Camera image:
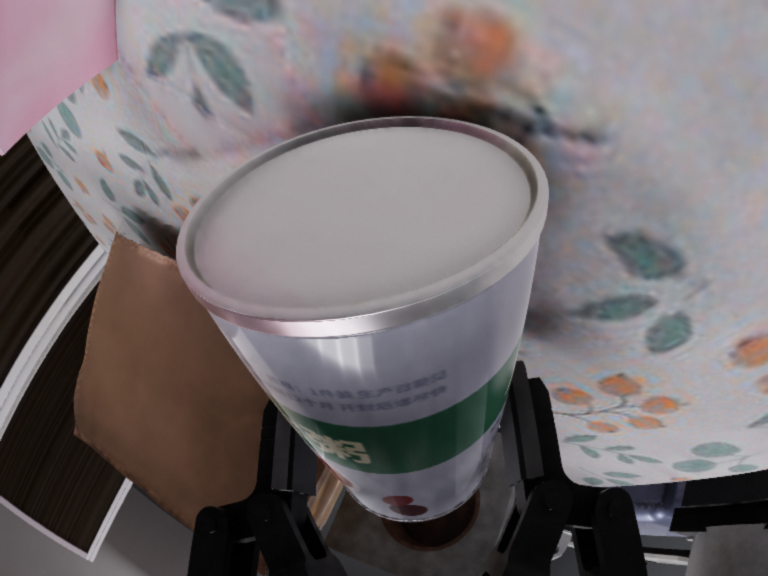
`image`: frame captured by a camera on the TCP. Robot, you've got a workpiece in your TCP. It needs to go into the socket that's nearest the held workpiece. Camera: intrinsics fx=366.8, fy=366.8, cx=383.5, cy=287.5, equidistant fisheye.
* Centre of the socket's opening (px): (428, 501)
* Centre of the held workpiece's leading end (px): (412, 447)
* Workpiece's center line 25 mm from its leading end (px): (407, 422)
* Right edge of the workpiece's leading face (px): (490, 441)
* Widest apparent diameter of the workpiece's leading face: 155 px
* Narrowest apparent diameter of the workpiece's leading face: 139 px
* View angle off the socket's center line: 16.6°
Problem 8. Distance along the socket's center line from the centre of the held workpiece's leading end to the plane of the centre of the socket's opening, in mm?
Hard to tell at this size: roughly 119 to 147 mm. A closer look would help.
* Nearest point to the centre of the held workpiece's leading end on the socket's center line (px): (354, 462)
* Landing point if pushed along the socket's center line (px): (463, 492)
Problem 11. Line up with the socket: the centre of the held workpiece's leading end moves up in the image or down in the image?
Down
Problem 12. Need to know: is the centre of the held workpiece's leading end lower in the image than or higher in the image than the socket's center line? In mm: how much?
4.2 mm higher
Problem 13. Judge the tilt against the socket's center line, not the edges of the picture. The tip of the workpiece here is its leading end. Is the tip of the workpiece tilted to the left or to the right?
The tip is tilted to the left.
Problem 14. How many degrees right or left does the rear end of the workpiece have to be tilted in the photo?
12.4° left.
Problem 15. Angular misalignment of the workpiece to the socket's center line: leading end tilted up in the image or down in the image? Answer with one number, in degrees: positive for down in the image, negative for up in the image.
4.0
